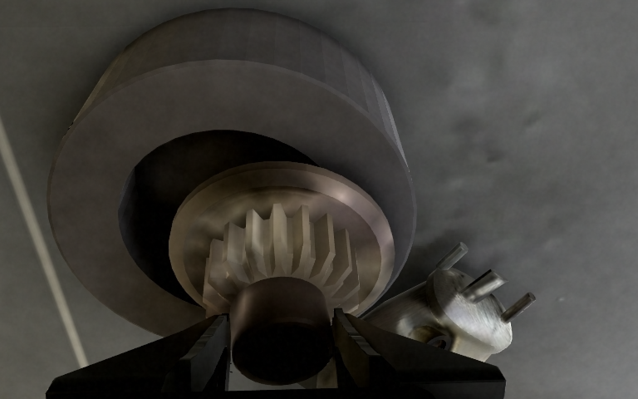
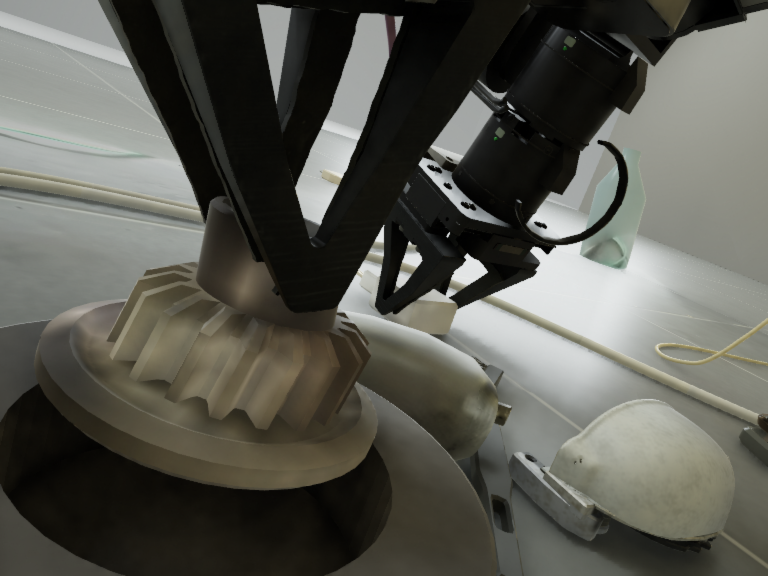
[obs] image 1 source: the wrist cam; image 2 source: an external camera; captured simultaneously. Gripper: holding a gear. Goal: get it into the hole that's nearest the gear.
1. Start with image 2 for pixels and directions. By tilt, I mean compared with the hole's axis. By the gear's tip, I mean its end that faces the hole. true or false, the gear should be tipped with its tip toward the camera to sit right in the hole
false

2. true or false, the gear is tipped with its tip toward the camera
true

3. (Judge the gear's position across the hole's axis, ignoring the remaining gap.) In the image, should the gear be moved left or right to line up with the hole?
Right

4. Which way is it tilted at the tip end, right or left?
left

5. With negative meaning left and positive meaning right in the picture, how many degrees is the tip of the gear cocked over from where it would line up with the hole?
-3°

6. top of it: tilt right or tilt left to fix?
left

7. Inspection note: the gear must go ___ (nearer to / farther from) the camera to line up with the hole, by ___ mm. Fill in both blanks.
Nearer to, 17.4 mm

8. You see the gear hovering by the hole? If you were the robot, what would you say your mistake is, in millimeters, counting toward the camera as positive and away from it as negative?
-17.4 mm

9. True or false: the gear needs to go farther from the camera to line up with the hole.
False
